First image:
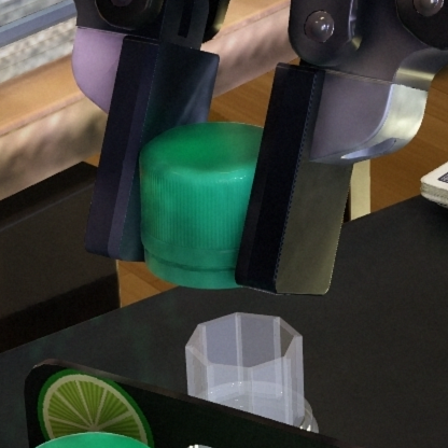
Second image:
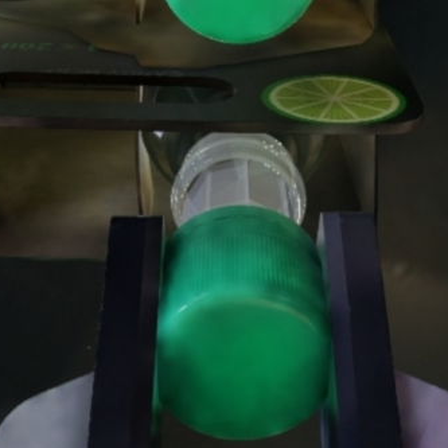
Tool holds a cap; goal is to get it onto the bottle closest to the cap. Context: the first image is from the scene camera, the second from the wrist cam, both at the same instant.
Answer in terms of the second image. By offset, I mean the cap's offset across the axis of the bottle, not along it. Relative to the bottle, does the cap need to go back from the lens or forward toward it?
Back from the lens, 7.7 mm.

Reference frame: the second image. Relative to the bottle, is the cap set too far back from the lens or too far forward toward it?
Too far forward toward the lens, 7.7 mm.

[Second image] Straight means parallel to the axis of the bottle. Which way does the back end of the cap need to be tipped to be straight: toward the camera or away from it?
The back end needs to be tipped toward the camera.

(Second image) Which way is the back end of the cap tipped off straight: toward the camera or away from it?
The back end is tipped away from the camera.

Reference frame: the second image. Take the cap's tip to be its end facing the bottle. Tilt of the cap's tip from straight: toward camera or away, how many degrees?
Toward, 4°
